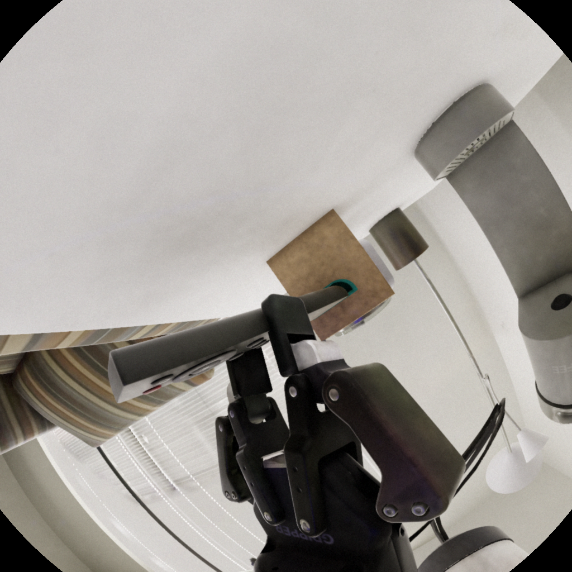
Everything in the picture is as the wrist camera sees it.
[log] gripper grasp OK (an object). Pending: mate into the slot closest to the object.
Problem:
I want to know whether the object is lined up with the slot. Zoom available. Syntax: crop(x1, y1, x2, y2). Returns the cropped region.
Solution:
crop(100, 230, 380, 510)
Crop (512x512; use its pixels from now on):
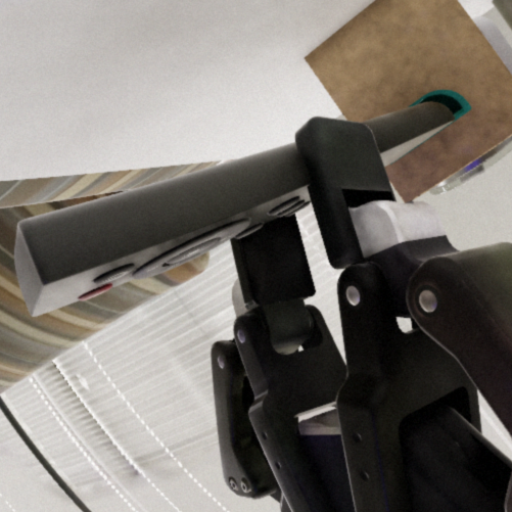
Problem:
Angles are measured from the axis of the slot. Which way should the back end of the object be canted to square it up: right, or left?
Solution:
It should be canted right.
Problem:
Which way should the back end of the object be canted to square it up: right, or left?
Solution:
It should be canted right.
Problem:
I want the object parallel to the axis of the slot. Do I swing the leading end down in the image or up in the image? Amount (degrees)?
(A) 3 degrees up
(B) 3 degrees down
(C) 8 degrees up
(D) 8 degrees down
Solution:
B
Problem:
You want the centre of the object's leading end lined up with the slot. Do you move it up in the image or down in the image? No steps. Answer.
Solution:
up
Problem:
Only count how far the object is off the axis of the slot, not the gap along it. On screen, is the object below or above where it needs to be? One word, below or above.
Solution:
below
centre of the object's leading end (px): (414, 128)
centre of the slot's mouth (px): (419, 122)
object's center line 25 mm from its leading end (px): (382, 141)
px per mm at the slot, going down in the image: 2.3
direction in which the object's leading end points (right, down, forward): [0.60, -0.14, 0.79]
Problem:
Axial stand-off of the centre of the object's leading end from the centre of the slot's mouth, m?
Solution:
Unclear when looking along the axis: roughly 0.004 to 0.025 m. A look from the side would settle it.
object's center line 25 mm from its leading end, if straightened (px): (402, 139)
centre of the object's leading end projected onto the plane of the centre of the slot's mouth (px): (419, 123)
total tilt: 18 degrees
